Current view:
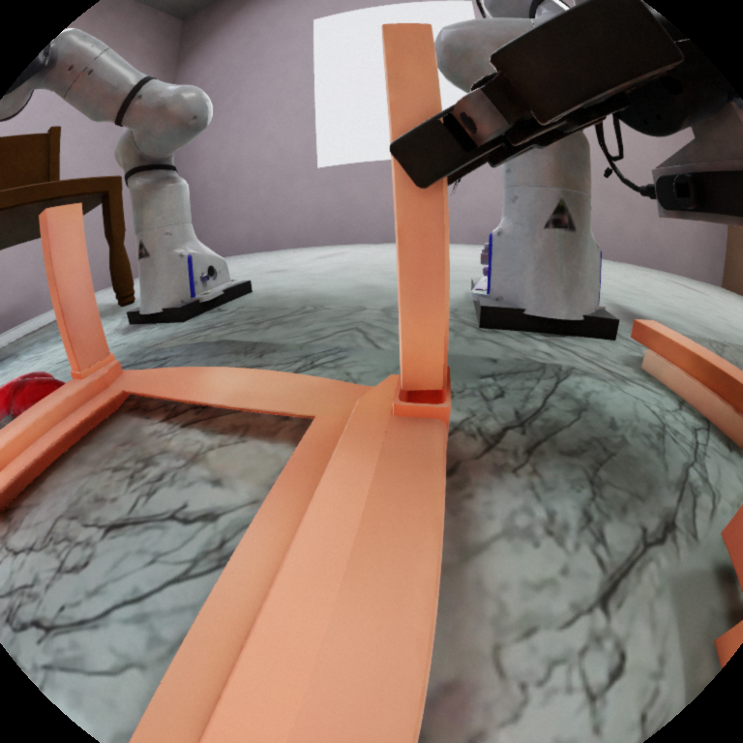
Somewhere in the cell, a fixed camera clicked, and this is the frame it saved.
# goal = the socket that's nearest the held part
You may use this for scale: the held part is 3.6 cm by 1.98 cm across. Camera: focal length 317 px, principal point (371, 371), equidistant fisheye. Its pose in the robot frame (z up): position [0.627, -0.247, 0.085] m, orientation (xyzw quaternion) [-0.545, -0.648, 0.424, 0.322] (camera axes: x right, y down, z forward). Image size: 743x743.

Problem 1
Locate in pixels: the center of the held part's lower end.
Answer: (421, 371)
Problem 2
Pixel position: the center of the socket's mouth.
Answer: (424, 382)
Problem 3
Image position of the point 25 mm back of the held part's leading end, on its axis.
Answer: (421, 321)
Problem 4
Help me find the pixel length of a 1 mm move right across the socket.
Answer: 2.2
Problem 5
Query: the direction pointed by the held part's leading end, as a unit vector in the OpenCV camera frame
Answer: [0.06, 0.90, 0.43]
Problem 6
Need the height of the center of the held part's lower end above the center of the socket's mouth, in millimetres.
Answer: 0.2
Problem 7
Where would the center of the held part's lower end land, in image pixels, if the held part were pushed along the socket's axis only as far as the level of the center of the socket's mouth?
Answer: (421, 372)
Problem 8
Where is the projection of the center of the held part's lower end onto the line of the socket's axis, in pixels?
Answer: (424, 382)
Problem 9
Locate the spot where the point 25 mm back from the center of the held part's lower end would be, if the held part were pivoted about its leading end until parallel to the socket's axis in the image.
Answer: (421, 322)
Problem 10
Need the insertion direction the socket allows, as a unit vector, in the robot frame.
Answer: [0.00, 0.00, -1.00]
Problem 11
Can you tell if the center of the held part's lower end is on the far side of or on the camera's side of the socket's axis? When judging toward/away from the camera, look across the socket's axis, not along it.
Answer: far side
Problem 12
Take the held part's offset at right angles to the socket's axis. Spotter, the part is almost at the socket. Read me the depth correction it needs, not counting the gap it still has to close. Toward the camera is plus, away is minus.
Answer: +10.4 mm
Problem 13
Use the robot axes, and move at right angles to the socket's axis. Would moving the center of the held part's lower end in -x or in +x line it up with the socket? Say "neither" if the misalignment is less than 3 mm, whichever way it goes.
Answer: +x
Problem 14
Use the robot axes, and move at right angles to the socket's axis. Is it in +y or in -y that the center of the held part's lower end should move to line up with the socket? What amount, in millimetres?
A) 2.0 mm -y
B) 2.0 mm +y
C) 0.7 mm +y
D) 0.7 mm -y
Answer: B
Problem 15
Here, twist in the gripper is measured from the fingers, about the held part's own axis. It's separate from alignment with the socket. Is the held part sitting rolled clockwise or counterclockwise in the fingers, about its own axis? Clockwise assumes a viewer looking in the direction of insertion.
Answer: counterclockwise
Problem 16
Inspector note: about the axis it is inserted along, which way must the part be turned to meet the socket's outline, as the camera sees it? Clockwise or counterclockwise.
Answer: clockwise
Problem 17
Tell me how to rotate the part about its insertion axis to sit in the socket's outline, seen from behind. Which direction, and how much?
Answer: Clockwise, 8 degrees
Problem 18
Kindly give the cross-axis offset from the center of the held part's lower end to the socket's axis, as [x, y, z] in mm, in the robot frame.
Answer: [10.3, 2.0, 0.0]
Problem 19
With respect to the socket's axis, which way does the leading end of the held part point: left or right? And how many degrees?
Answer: 1° right
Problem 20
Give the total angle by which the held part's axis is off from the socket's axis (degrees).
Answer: 1
